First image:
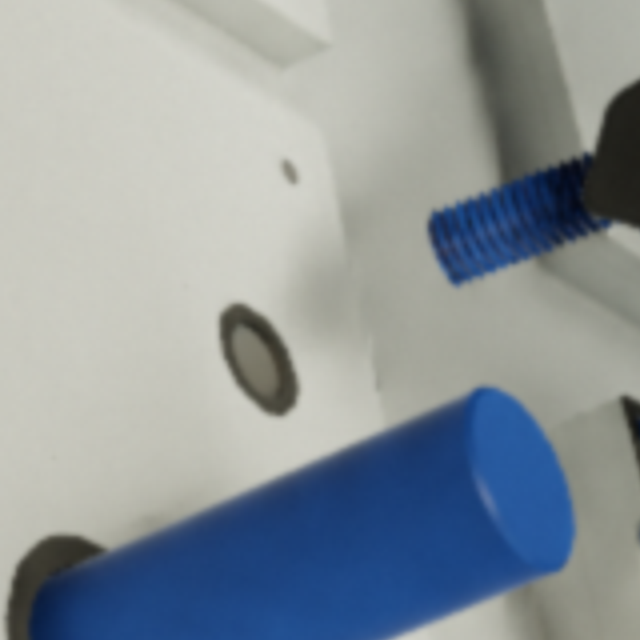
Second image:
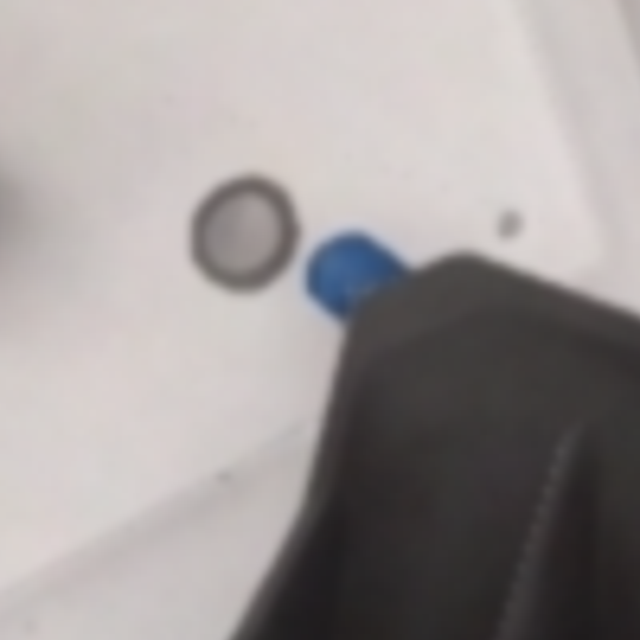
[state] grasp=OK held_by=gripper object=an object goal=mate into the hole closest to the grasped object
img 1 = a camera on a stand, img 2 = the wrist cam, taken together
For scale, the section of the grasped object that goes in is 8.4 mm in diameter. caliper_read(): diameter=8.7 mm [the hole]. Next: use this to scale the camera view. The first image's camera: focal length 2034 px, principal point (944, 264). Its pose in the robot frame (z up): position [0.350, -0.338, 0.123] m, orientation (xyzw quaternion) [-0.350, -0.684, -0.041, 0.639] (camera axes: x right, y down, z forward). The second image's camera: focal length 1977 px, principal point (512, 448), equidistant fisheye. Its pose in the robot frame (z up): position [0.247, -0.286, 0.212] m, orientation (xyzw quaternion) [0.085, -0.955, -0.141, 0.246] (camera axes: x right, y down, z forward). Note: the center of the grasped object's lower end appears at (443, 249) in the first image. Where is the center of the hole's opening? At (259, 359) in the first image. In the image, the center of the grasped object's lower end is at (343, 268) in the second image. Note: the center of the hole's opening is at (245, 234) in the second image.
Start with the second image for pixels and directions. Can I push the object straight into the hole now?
Not yet. Tilt the object's tail end 4° to the left and 8° toward the top of the picture, pivoting on its leading end. Shift the object 2.0 mm to the left and 1.6 mm toward the bottom of the picture. Then slide it straight in.
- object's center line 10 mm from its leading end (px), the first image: (533, 214)
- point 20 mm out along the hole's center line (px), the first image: (422, 285)
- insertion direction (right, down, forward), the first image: [-0.90, 0.39, 0.18]
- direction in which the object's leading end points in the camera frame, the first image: [-0.93, 0.36, 0.03]
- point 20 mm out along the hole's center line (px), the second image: (311, 278)
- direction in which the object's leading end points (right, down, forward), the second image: [-0.51, -0.42, 0.75]
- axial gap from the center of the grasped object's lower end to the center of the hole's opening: 23.7 mm
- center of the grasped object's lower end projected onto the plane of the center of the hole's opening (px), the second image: (261, 218)
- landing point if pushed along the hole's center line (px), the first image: (251, 337)

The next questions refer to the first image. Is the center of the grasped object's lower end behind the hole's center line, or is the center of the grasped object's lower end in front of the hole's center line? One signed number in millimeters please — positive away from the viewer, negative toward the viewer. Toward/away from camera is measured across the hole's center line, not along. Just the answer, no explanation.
0.5
